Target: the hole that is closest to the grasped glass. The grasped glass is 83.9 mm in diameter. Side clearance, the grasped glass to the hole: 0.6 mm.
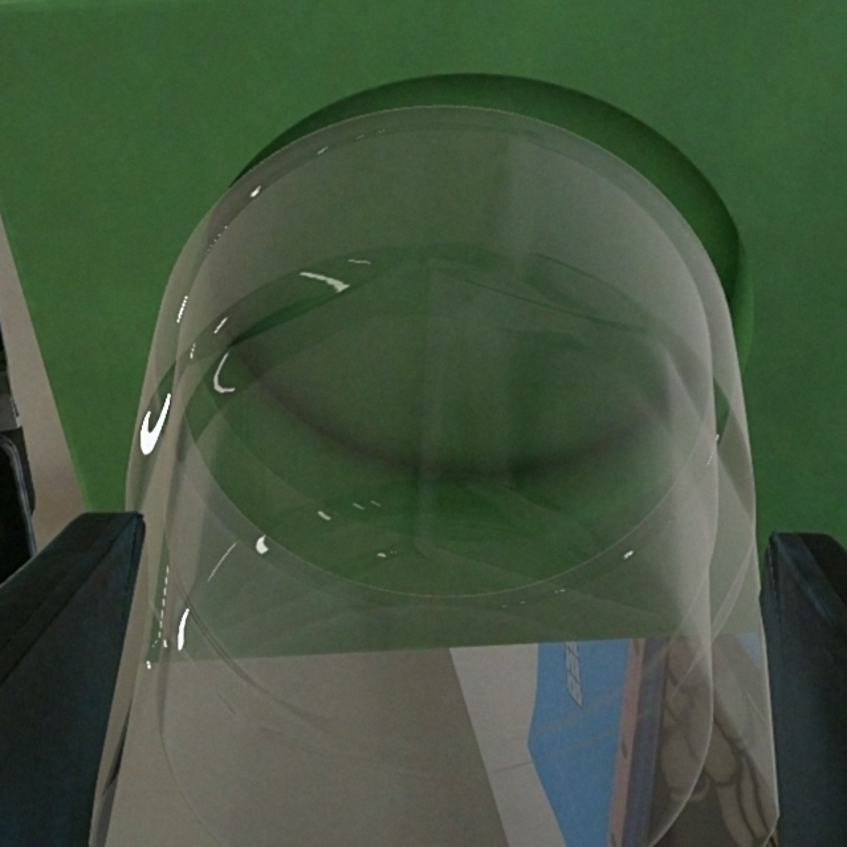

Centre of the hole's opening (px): (470, 330)
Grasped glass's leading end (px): (444, 376)
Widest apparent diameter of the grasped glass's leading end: 574 px
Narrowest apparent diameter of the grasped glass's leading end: 503 px
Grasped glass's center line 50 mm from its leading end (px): (437, 581)
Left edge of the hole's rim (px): (190, 322)
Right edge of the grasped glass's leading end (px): (731, 383)
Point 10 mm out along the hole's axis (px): (469, 368)

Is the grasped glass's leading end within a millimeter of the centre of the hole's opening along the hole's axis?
No
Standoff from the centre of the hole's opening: 11.2 mm
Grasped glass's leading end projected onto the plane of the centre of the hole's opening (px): (445, 332)

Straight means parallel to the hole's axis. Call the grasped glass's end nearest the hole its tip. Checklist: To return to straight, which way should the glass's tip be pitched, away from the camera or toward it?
The tip should be pitched 7° toward the camera.

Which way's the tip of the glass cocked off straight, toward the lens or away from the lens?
Away
